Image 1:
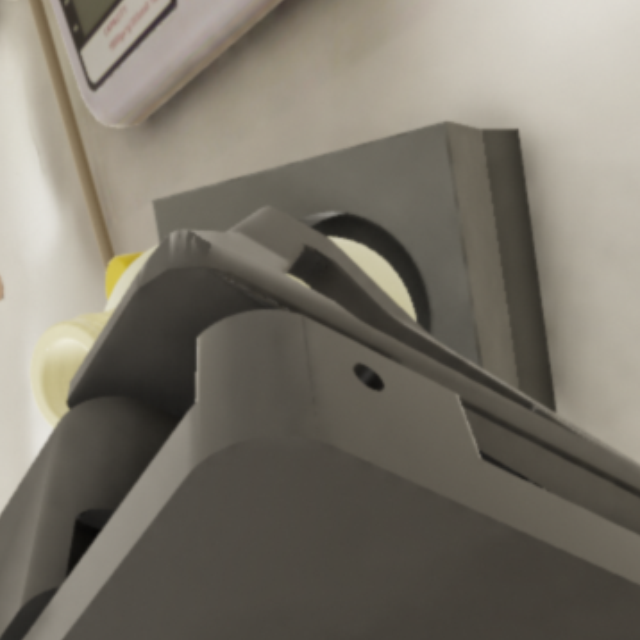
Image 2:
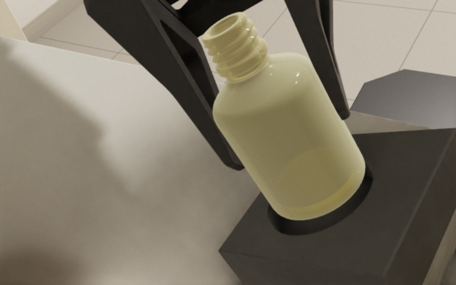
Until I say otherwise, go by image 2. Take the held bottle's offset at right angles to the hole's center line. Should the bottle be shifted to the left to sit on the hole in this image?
Yes

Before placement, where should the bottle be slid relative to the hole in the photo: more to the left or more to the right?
It should be slid more to the left.

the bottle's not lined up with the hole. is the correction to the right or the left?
to the left

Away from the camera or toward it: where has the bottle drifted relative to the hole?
Away from it

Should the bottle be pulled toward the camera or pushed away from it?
pulled

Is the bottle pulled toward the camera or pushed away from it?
pushed

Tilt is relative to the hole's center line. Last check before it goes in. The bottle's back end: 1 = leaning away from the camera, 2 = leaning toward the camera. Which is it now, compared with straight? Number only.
2

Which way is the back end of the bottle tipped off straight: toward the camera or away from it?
The back end is tipped toward the camera.

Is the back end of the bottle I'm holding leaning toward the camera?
Yes.
